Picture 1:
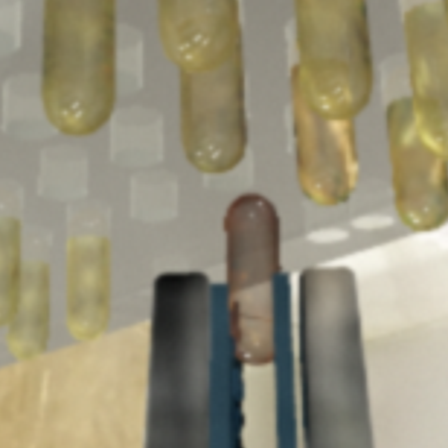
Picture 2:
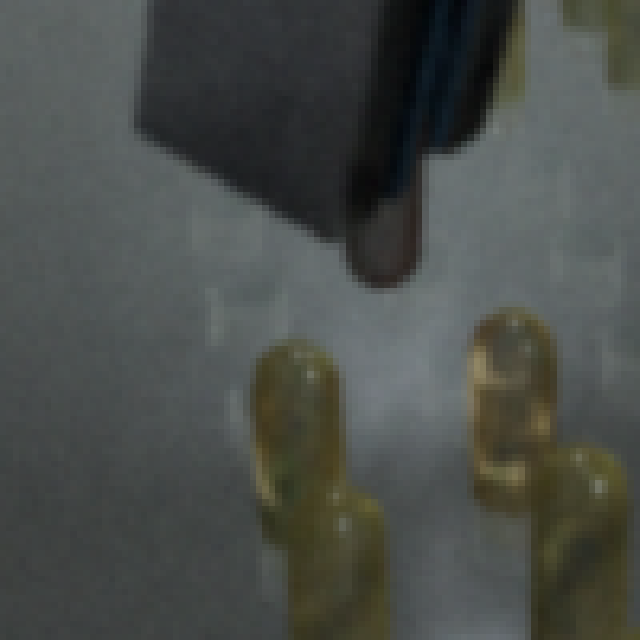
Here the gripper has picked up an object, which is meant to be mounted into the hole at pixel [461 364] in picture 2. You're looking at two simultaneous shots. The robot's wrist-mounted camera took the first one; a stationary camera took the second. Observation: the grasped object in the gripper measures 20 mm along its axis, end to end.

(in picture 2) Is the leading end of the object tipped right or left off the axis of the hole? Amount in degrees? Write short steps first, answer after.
Leading end at [381, 282]
10 mm back along its center line: [385, 172]
If it were straight, that would be at [377, 170]
The difference has a component of 7.6 px right
At about 12.97 px/mm, that's 7.6 / 12.97 = 0.6 mm
Its back end leans asin(0.6 / 10) = 3° that way, so its leading end points left
Final answer: Left, 3 degrees
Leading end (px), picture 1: [250, 195]
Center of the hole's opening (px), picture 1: [221, 118]
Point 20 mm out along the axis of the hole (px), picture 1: [228, 292]
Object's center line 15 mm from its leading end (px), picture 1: [256, 323]
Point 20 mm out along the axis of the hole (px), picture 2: [457, 143]
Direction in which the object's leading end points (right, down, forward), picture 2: [-0.03, 0.92, 0.39]
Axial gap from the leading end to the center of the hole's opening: 7.5 mm
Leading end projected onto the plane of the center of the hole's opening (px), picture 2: [384, 361]
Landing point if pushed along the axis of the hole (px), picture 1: [247, 135]
